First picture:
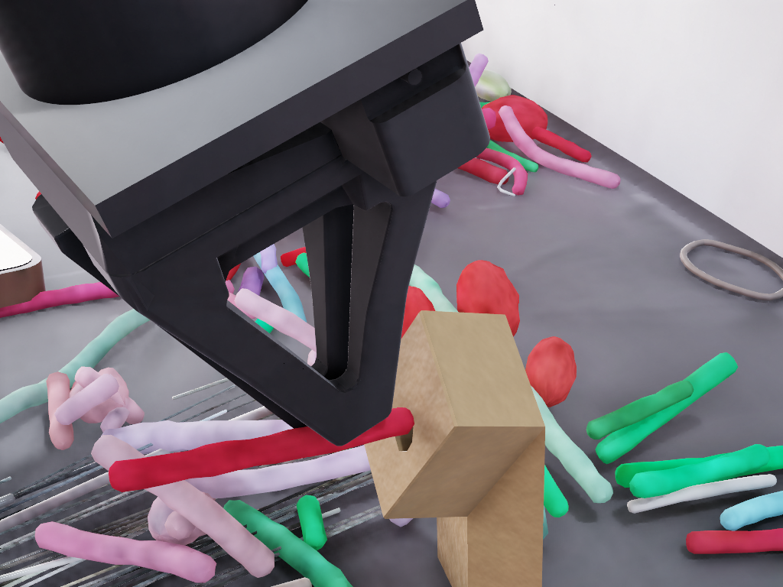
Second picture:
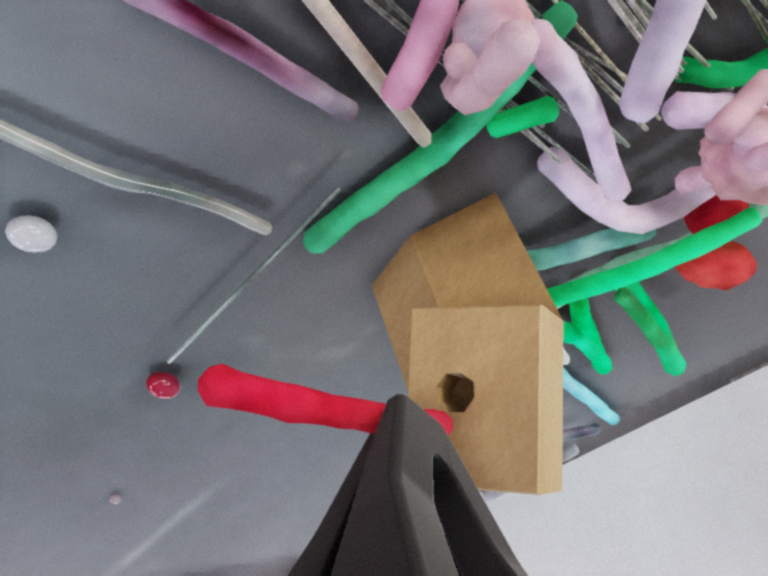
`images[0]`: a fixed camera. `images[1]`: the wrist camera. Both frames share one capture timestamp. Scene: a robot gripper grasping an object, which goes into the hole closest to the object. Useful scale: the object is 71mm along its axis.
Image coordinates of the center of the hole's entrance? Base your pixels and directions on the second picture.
(455, 392)
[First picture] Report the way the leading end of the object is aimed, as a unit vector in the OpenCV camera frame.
[0.85, -0.12, 0.52]
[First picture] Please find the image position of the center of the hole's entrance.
(403, 432)
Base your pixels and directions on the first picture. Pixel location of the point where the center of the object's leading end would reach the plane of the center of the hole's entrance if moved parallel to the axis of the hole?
(418, 418)
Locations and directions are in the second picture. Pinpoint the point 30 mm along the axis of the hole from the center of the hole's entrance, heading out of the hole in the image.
(402, 379)
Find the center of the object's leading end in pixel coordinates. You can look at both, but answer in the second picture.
(445, 425)
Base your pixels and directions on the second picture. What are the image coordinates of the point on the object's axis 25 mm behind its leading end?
(381, 414)
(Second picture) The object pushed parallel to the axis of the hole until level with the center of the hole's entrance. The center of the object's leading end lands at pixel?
(448, 425)
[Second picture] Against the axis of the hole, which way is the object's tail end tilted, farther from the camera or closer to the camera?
farther
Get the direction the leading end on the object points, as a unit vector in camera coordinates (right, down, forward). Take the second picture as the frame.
[0.57, 0.23, 0.79]
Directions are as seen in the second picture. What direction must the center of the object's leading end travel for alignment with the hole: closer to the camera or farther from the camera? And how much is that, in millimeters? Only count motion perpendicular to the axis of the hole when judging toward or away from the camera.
0.2 mm closer
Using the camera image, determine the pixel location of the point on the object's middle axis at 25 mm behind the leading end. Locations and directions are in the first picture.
(313, 438)
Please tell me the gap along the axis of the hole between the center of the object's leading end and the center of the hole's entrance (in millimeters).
1.9
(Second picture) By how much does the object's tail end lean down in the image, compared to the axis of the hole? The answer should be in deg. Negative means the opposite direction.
-1
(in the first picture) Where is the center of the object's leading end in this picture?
(410, 418)
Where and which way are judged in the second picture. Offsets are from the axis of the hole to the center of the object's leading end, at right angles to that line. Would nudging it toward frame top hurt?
No
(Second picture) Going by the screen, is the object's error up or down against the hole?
The error is down on the screen.
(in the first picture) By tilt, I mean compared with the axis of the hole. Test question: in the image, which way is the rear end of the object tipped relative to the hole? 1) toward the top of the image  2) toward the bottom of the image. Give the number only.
2
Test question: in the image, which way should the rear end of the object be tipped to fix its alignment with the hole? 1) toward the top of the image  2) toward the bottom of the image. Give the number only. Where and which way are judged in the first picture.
1
